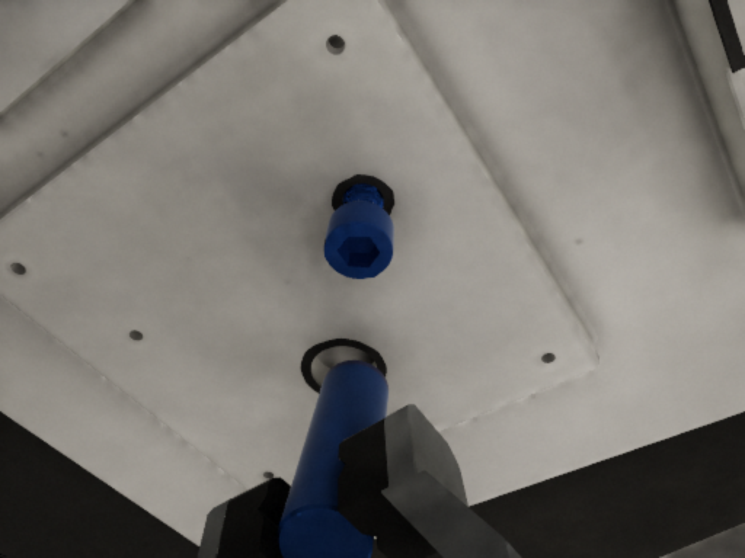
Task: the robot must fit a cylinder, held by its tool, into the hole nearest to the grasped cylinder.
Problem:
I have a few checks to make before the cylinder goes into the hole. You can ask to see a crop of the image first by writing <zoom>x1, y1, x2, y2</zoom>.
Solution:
<zoom>190, 238, 510, 558</zoom>
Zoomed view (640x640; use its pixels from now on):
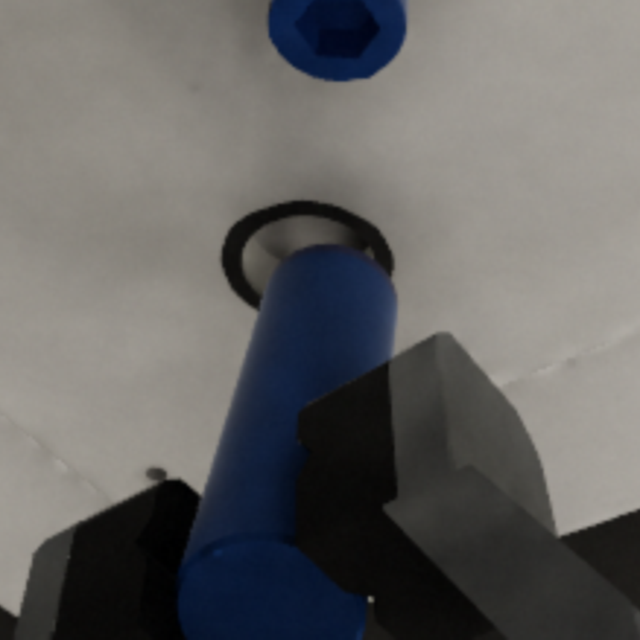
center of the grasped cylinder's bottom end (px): (331, 301)
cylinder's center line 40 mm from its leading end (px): (281, 527)
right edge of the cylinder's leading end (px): (398, 309)
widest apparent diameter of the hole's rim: 135 px
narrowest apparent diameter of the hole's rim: 95 px
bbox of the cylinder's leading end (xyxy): [265, 241, 398, 358]
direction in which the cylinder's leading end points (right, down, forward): [0.08, -0.34, 0.94]
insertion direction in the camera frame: [0.03, -0.59, 0.81]

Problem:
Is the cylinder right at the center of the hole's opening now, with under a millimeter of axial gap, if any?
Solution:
no
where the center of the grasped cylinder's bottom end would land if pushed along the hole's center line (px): (335, 248)
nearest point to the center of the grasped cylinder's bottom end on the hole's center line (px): (303, 318)
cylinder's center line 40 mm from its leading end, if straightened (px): (307, 614)

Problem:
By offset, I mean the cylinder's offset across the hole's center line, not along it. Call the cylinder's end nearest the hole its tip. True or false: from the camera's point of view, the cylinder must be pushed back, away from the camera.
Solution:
True

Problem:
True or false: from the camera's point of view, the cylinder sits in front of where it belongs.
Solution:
True

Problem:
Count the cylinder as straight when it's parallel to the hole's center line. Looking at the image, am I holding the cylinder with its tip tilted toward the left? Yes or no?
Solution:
No

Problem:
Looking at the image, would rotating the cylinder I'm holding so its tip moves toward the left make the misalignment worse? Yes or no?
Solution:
No

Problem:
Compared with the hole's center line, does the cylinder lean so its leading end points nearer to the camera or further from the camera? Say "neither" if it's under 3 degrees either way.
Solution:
further

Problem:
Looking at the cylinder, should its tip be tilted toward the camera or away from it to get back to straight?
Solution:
toward
